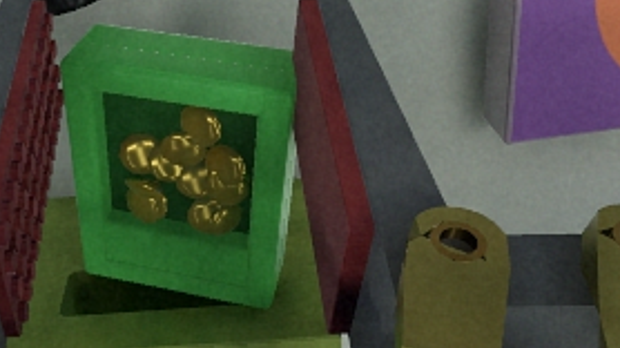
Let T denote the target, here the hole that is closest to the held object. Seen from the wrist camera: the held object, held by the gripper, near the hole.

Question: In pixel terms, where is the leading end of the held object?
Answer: [184, 268]
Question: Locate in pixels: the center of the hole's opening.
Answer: [157, 286]
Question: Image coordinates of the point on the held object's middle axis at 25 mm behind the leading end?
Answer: [184, 181]
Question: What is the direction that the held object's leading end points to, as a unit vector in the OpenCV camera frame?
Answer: [0.00, 0.74, 0.68]
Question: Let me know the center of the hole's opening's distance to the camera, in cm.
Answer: 17.9 cm
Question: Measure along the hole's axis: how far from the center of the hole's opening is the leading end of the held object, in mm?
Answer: 4 mm
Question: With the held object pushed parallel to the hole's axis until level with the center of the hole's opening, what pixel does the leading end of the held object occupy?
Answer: [186, 284]
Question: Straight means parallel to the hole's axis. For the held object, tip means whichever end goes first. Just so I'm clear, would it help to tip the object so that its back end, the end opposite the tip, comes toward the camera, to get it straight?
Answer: No
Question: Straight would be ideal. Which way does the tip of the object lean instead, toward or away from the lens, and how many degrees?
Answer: Away from the lens, 10°
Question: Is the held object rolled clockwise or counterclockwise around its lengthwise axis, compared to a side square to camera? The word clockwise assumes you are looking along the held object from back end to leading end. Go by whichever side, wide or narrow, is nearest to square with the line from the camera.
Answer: Clockwise
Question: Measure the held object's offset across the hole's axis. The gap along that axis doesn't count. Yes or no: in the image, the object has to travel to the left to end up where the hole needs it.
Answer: Yes
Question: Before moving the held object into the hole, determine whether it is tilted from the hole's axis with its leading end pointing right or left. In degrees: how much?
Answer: 4° left
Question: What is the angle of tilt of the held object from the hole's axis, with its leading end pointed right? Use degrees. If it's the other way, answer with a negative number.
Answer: -4
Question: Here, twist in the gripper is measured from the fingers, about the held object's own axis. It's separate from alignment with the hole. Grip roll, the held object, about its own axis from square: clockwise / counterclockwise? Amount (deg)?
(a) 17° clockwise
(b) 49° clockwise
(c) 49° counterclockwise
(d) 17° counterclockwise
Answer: a
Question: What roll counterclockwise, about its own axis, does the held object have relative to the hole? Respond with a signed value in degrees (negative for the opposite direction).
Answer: -16
